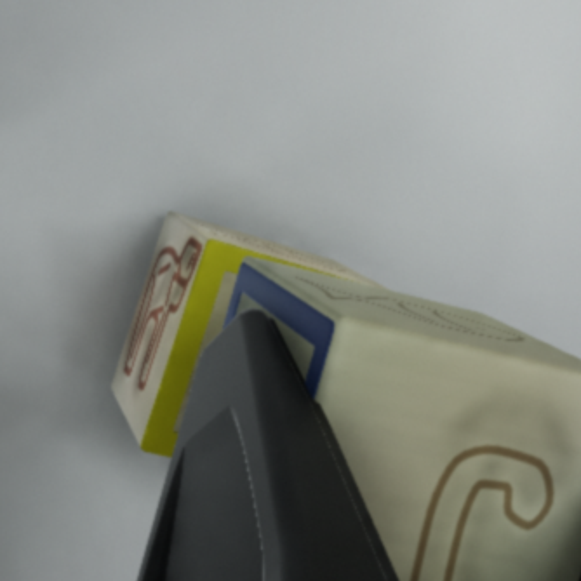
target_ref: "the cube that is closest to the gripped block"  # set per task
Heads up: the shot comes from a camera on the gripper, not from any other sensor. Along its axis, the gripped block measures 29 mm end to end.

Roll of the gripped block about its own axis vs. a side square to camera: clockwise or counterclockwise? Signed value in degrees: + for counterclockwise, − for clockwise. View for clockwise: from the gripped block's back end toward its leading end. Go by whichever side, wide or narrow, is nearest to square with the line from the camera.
+28
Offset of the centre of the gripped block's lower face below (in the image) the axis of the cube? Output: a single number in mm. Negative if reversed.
-4.1
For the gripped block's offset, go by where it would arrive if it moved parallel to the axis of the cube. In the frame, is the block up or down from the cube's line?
It's up from the line in the frame.
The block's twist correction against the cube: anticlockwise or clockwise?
The twist correction is clockwise.
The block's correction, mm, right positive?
3.0 mm
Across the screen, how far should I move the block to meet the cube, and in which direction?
3.0 mm to the right
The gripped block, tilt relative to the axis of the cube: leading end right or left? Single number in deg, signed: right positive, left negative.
-1
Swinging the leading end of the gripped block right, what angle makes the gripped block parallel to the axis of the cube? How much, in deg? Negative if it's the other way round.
+1
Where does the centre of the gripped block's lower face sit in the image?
[331, 415]
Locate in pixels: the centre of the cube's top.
[277, 371]
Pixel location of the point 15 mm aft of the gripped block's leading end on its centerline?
[384, 462]
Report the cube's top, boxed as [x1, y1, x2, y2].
[138, 237, 407, 496]
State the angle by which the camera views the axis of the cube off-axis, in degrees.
22
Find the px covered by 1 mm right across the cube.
7.2
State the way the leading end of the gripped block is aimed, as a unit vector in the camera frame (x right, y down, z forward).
[-0.33, -0.15, 0.93]
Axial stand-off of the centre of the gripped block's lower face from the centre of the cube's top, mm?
31.6 mm
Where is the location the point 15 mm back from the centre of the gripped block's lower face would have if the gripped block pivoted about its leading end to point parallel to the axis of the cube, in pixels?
[382, 462]
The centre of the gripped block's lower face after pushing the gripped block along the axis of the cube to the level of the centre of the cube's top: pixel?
[254, 343]
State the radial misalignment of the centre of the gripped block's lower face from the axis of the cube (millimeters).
5.1
